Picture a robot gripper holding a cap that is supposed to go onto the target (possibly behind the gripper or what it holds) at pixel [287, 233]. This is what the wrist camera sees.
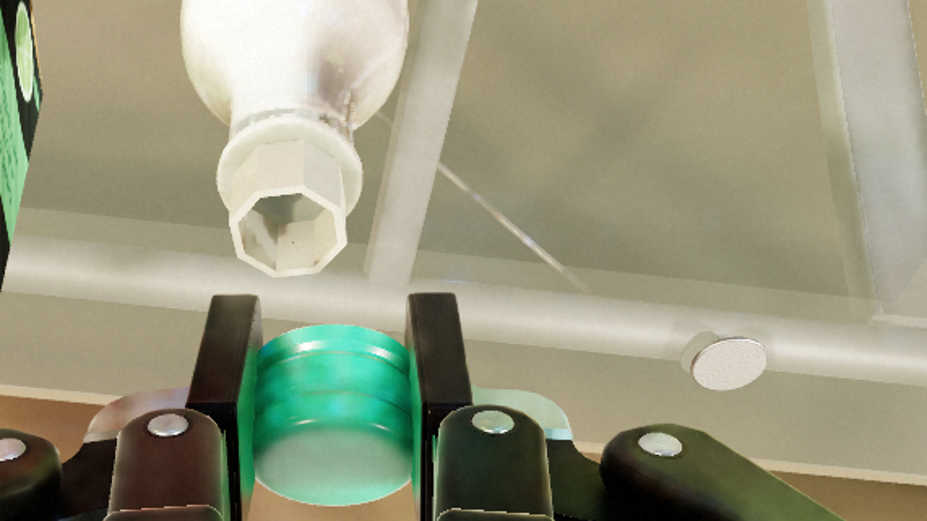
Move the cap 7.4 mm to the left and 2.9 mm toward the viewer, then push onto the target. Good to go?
No. Swing the cap's rear end 10° toward the viewer, pivoting on its leading end. Then make that move, and guide it straight on.
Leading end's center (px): [333, 373]
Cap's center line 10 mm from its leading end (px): [333, 429]
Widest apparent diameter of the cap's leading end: 168 px
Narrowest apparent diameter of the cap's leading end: 96 px
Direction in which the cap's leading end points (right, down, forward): [0.03, -0.80, 0.60]
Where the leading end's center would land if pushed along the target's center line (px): [331, 246]
